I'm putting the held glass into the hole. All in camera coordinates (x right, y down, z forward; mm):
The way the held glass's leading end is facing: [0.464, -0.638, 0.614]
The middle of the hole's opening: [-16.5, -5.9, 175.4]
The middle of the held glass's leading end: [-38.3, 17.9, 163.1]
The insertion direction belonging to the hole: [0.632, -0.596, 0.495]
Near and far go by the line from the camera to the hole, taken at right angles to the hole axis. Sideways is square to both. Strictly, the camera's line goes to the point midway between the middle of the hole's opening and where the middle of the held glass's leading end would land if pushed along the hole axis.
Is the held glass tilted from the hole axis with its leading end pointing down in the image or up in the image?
up
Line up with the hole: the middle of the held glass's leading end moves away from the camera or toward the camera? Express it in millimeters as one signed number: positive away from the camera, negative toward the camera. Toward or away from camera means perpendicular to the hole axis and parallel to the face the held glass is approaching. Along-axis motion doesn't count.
-5.0
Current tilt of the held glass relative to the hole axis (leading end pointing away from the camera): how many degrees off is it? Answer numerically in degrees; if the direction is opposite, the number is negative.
+9
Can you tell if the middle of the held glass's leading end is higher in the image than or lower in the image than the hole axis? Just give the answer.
lower
